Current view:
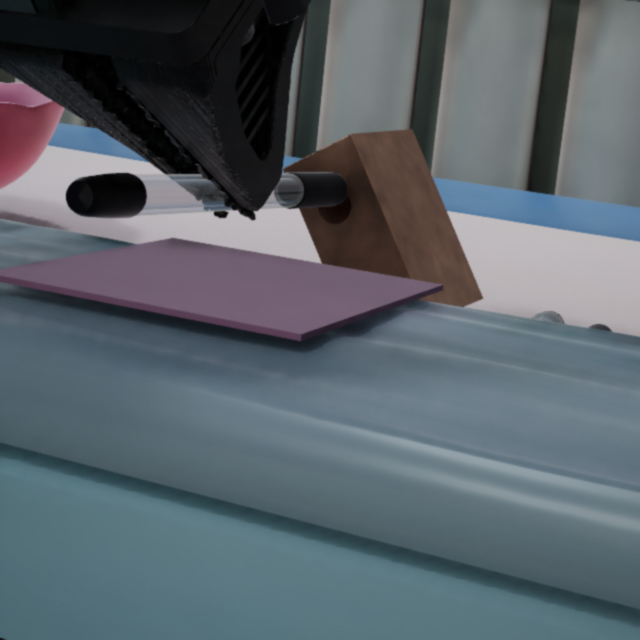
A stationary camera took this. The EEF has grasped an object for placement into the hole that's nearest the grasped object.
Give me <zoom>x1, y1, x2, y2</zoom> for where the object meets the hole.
<zoom>260, 120, 370, 230</zoom>
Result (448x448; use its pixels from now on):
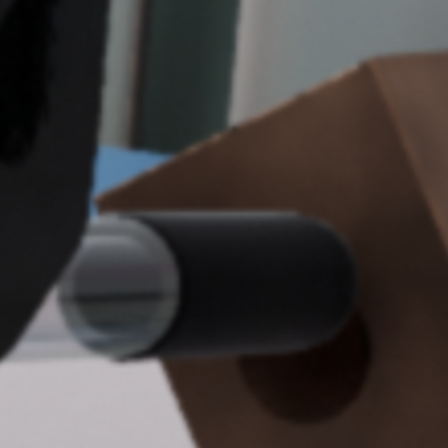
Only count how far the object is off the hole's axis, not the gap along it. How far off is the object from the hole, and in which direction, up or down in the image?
4.7 mm up
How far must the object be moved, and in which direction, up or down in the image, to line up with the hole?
4.7 mm down
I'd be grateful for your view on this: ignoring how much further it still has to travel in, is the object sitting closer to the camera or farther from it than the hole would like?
closer
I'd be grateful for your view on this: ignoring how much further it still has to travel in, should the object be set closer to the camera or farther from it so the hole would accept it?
farther
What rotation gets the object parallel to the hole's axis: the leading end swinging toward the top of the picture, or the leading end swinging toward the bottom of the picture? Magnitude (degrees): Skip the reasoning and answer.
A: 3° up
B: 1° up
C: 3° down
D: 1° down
A
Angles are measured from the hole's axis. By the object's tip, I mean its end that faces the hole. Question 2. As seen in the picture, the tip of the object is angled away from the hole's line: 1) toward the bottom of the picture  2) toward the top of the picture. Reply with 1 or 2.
1
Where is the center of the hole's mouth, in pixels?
(303, 350)
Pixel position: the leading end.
(305, 281)
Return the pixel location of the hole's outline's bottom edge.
(315, 424)
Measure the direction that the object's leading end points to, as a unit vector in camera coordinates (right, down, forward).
[0.43, -0.09, 0.90]
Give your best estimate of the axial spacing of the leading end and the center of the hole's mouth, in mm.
1.1
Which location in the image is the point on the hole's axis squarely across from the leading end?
(296, 351)
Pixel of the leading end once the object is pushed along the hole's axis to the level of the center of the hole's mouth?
(311, 280)
